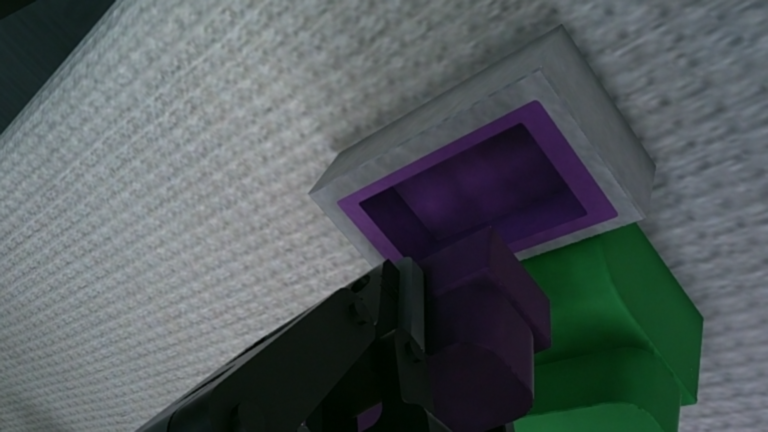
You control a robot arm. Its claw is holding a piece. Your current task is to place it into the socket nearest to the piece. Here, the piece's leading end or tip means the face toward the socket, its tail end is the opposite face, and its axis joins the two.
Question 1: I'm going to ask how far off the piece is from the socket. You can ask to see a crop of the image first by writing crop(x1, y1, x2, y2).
crop(300, 32, 700, 432)
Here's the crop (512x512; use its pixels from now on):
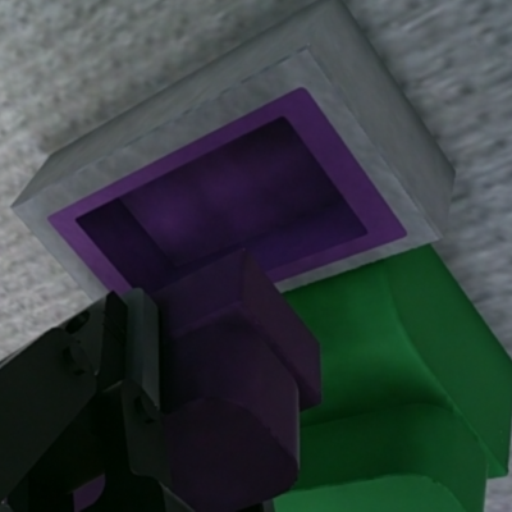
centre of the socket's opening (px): (210, 225)
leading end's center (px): (165, 352)
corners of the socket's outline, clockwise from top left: (73, 218), (283, 114), (370, 234), (153, 312)
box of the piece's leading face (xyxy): [22, 246, 322, 440]
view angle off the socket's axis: 42°
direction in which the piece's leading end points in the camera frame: [0.17, -0.55, 0.82]
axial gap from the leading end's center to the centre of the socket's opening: 29 mm
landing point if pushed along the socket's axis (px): (203, 273)
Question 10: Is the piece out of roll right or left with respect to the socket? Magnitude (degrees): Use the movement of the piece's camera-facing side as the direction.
2° right
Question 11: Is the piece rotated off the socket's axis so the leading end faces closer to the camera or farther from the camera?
farther
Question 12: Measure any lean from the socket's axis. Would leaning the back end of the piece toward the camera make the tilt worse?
Yes
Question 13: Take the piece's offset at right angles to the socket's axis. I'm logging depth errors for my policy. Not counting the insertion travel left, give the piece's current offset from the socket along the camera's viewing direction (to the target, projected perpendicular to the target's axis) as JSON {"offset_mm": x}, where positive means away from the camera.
{"offset_mm": 15}
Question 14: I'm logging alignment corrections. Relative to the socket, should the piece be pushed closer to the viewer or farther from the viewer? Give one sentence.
It should be pushed closer to the viewer.
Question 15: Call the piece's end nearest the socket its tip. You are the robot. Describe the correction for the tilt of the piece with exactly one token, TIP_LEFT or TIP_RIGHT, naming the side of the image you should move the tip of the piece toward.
TIP_RIGHT
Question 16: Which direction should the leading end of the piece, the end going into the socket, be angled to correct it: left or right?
right
